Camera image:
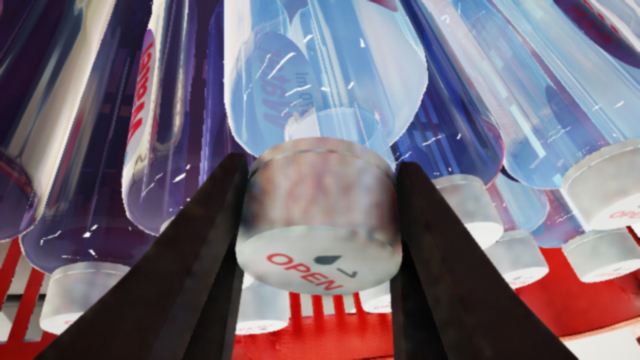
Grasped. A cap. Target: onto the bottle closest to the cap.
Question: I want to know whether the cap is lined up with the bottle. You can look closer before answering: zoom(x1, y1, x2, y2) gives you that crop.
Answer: zoom(170, 0, 500, 330)
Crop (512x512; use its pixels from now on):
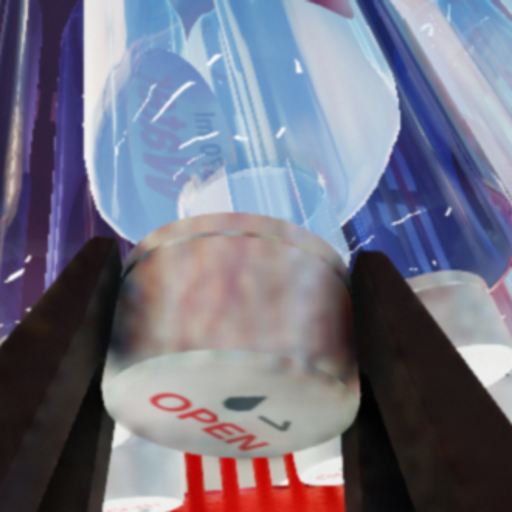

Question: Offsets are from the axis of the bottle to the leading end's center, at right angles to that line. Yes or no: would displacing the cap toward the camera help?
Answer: No

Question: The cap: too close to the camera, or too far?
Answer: Too close

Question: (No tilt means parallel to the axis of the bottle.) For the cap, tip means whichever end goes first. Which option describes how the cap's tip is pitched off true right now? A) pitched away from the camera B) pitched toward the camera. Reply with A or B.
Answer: A

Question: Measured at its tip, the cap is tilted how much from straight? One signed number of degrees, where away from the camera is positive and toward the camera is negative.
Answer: +3°

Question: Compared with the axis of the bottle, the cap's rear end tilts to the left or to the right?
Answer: Left

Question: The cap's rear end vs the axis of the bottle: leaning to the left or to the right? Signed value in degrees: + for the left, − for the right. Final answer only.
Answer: 10
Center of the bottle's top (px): [271, 285]
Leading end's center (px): [235, 288]
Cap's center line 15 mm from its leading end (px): [231, 384]
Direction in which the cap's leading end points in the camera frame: [0.04, -0.80, 0.60]
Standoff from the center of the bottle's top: 5.5 mm
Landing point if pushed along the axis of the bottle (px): [229, 258]
